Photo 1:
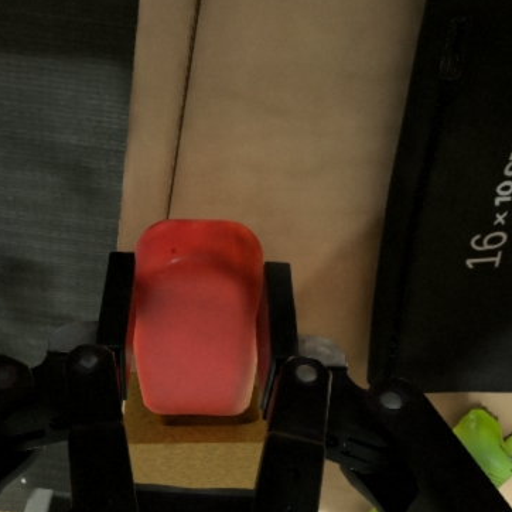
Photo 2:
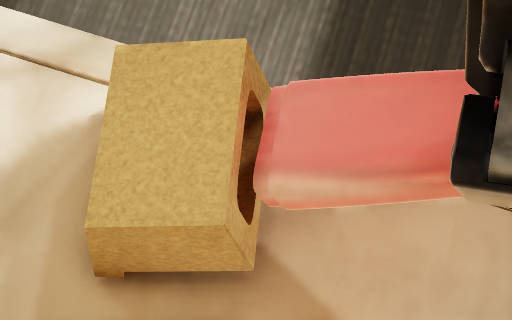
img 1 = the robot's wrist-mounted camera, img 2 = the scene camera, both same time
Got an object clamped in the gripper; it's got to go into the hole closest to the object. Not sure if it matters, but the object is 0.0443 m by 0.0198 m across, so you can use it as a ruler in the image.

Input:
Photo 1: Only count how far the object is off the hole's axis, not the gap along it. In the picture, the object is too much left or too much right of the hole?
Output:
Too much left
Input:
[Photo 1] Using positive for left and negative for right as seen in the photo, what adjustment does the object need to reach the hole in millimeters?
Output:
-3.8 mm
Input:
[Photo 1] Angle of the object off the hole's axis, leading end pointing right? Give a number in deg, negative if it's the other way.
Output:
-3
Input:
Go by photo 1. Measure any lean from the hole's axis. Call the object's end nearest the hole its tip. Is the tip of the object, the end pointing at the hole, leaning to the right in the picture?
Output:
No
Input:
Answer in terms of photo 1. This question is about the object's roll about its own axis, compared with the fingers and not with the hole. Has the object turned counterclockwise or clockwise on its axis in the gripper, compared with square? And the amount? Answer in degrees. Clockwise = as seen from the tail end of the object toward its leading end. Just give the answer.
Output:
1° counterclockwise
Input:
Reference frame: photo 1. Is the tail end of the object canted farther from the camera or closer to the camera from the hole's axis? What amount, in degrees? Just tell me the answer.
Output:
13° closer
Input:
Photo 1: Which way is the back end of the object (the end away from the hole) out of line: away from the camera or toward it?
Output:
Toward it
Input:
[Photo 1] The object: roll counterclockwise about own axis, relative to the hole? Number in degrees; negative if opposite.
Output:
0
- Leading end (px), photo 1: [196, 395]
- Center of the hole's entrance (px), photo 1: [206, 403]
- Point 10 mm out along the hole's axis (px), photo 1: [205, 391]
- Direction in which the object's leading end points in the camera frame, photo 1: [0.03, 0.39, 0.92]
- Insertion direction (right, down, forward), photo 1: [0.10, 0.57, 0.81]
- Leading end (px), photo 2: [272, 146]
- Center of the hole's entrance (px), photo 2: [250, 156]
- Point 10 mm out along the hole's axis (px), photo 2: [278, 156]
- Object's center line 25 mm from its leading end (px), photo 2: [337, 141]
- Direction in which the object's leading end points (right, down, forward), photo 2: [-0.88, 0.06, 0.48]
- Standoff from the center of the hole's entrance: 7.6 mm
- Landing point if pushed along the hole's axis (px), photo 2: [251, 146]
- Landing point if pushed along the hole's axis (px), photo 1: [198, 404]
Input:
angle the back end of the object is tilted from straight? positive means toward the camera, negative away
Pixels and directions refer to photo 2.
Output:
+13°
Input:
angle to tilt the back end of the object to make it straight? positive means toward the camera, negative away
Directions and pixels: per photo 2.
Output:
-13°
